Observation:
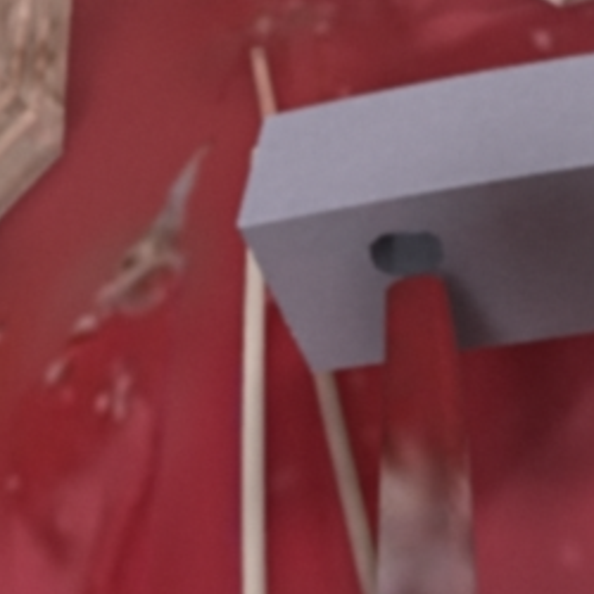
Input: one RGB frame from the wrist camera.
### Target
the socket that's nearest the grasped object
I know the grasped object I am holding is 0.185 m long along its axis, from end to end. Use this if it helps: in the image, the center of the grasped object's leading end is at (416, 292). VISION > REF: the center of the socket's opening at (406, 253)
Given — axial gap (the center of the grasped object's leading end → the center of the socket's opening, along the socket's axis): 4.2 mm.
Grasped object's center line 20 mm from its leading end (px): (421, 399)
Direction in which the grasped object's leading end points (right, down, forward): [-0.03, -0.82, 0.57]
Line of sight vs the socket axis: 43°
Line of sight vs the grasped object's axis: 51°
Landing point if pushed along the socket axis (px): (417, 273)
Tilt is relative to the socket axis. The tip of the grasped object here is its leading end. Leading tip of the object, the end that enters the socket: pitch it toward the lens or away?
Away
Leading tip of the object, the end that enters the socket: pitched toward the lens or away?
Toward the lens
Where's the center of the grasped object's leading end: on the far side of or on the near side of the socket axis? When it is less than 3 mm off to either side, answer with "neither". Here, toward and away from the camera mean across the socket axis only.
Far side
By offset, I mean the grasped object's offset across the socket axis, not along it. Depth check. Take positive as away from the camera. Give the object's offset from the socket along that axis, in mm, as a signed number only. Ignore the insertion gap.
+4.5
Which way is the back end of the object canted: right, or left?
It's canted right.
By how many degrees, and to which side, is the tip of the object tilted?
3° to the left
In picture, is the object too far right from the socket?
Yes
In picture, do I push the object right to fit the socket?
No
